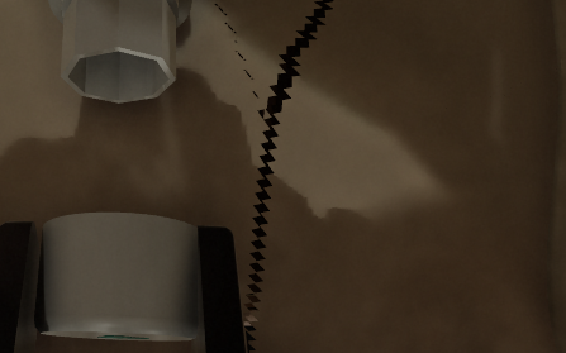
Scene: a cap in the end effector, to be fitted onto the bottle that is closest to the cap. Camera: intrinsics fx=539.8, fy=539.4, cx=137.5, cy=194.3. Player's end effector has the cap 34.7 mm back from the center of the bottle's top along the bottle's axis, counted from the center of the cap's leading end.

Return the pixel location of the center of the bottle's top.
x=118, y=78

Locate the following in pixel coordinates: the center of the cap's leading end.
x=122, y=233

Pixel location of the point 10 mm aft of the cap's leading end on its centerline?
x=119, y=286

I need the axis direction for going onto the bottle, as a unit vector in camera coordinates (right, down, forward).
[0.02, -0.96, 0.28]

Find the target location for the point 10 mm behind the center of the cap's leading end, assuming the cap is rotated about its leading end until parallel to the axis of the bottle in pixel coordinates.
x=120, y=286

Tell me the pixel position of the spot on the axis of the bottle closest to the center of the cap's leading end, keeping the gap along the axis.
x=112, y=237

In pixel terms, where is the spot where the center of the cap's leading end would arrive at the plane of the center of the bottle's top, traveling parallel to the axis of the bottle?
x=127, y=69

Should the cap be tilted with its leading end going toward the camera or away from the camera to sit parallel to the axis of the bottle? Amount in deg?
1 deg toward

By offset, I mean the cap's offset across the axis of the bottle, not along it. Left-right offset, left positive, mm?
-1.8 mm

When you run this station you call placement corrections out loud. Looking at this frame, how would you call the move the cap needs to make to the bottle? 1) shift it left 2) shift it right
1

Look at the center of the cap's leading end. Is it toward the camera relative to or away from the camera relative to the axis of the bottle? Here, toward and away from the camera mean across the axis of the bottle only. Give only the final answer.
toward
